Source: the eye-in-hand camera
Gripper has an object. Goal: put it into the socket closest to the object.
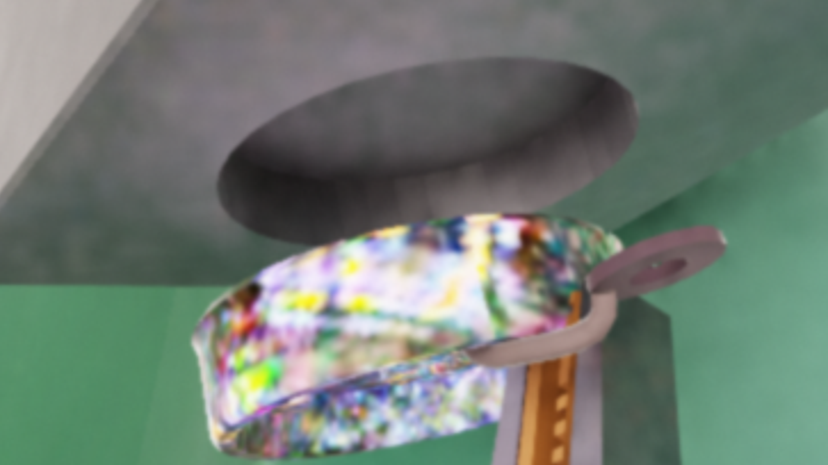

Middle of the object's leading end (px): (420, 293)
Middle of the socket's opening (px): (440, 168)
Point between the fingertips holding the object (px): (592, 321)
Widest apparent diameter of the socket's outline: 428 px
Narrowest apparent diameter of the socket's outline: 174 px
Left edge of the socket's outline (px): (224, 211)
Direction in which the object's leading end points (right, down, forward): [-0.26, -0.92, 0.27]
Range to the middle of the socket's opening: 18.0 cm
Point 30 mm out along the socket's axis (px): (477, 320)
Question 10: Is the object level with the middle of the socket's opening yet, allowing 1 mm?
No
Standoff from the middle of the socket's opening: 22.5 mm
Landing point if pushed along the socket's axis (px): (394, 179)
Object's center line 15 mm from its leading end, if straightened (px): (438, 373)
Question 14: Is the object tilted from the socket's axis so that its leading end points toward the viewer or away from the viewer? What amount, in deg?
1 degree away
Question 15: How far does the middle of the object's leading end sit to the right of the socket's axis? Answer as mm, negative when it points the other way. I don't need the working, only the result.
-8.6
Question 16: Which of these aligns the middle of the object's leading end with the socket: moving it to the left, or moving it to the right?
Right
